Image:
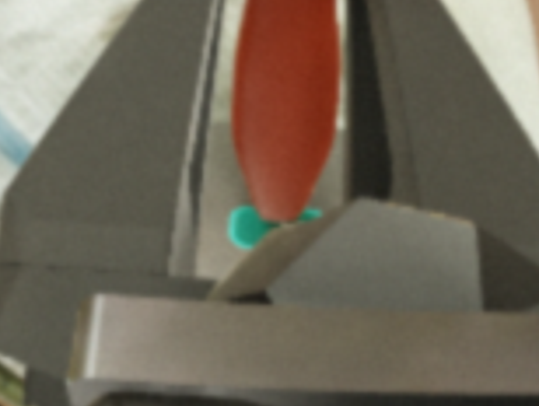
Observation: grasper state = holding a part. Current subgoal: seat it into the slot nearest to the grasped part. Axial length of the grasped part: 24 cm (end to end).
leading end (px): [278, 217]
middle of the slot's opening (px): [279, 228]
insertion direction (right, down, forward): [-0.11, 0.51, 0.85]
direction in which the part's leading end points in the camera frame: [-0.03, 0.55, 0.84]
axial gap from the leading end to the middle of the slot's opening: 2.6 mm
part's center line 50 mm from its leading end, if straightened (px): [305, 111]
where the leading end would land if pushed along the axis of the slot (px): [277, 221]
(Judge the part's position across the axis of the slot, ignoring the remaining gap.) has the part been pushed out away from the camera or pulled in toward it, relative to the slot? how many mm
pushed out away from the camera, 1.9 mm
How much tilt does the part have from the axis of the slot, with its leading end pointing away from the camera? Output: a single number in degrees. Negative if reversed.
-1
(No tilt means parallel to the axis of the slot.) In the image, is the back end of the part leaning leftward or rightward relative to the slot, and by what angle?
Leftward, 5°
